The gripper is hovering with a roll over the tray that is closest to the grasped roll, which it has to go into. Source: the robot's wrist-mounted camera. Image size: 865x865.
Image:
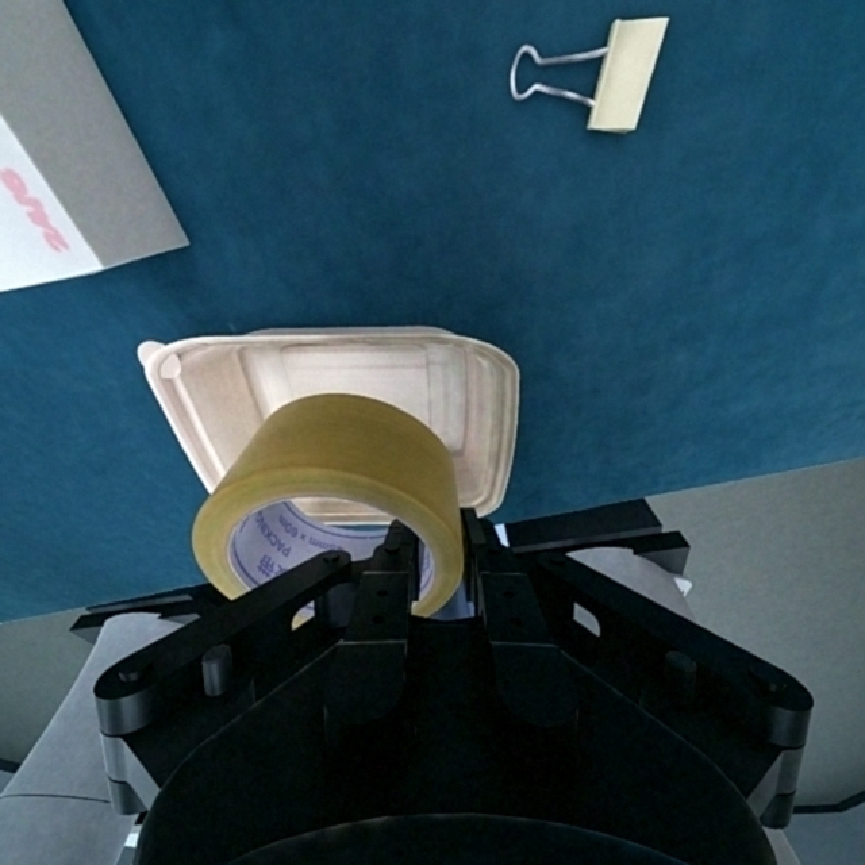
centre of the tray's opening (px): (348, 448)
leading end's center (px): (355, 480)
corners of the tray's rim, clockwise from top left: (136, 343), (519, 337), (495, 521), (233, 523)
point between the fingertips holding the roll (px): (441, 534)
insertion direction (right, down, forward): [0.00, -0.58, 0.81]
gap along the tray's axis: 26.9 mm
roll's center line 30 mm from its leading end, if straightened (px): (342, 529)
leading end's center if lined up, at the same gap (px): (337, 481)
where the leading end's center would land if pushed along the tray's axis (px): (364, 447)

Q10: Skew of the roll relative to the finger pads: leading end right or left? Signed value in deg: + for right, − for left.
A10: -1

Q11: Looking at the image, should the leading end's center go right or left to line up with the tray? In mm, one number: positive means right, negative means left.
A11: -8.3

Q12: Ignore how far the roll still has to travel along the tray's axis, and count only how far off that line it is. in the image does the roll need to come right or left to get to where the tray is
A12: left

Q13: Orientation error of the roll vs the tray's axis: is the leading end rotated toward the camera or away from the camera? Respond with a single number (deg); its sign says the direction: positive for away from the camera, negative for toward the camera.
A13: 1

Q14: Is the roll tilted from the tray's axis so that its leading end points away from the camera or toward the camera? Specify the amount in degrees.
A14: away, 1°

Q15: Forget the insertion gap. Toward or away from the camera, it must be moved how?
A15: Away from the camera
